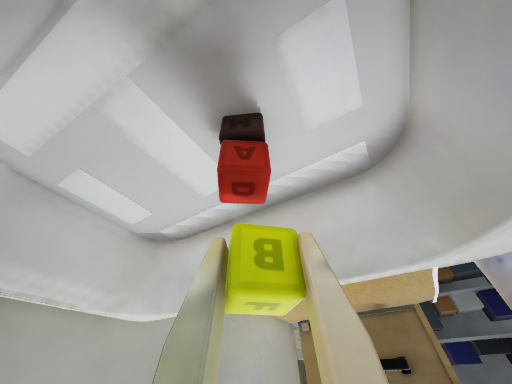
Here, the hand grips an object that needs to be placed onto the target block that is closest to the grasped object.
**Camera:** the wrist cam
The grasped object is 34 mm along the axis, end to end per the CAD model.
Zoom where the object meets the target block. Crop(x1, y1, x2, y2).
crop(170, 150, 360, 340)
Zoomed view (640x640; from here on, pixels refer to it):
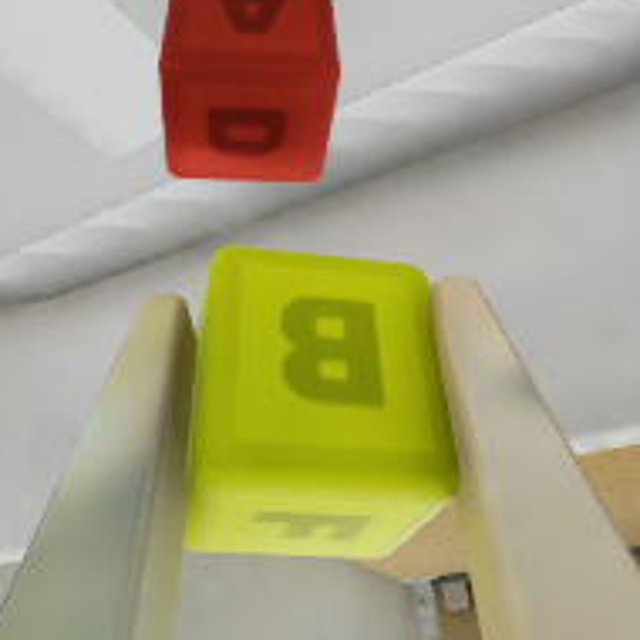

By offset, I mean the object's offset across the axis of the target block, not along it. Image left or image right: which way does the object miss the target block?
Image right

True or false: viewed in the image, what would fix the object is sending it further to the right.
False

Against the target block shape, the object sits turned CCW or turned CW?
CW

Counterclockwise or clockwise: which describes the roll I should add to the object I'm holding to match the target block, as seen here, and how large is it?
Counterclockwise, 6°.

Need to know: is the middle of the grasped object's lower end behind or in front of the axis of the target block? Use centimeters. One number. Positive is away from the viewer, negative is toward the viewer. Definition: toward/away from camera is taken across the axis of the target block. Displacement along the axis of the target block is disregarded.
0.63

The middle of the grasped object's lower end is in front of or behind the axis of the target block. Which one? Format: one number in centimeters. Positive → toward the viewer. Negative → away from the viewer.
-0.63

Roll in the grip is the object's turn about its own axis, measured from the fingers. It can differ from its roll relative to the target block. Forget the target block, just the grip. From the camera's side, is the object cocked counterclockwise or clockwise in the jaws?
clockwise

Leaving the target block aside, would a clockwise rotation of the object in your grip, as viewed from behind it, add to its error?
Yes
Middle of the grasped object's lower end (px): (302, 303)
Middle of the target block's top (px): (247, 133)
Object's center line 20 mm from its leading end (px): (305, 421)
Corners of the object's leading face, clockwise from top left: (217, 236), (426, 258), (368, 356), (196, 341)
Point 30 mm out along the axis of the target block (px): (245, 261)
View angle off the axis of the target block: 46°
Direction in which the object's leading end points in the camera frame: [-0.01, -0.72, 0.70]
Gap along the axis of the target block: 3.45 cm
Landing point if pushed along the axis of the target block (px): (295, 153)
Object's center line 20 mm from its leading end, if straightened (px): (307, 422)
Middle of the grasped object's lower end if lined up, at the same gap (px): (244, 284)
